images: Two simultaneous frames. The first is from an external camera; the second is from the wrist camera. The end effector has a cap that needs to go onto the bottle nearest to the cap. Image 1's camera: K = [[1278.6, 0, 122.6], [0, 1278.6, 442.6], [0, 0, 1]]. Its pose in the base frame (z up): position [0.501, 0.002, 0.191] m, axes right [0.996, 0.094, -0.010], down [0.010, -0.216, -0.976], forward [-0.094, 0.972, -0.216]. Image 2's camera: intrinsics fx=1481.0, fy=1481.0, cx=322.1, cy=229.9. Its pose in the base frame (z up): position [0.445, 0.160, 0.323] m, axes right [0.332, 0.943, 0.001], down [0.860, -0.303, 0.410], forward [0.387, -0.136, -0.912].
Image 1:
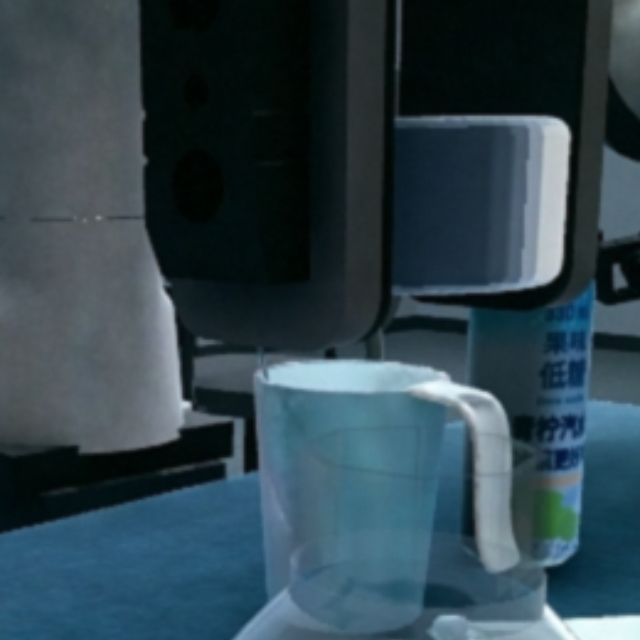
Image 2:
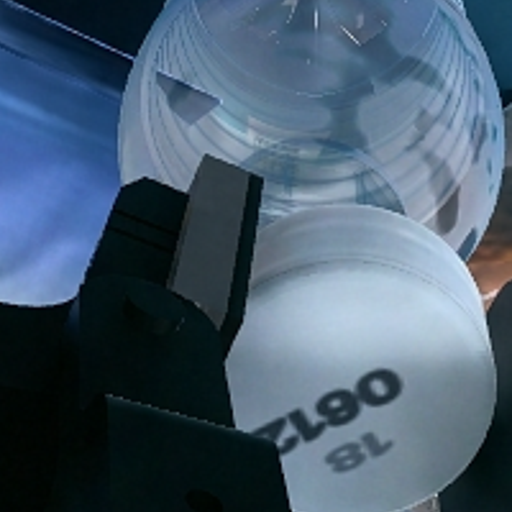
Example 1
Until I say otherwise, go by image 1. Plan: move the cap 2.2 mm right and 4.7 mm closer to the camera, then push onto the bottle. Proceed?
Yes. It's already straight, so go ahead.
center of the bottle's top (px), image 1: (419, 449)
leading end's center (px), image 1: (404, 279)
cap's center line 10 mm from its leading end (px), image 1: (408, 181)
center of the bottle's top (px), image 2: (308, 284)
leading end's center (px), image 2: (344, 326)
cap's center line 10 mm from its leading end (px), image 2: (345, 371)
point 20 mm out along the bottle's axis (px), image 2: (306, 365)
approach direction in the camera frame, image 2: [0.00, -0.41, 0.91]
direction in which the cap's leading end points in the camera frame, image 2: [0.01, -0.41, 0.91]
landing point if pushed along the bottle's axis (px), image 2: (342, 260)
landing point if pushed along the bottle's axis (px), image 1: (398, 438)
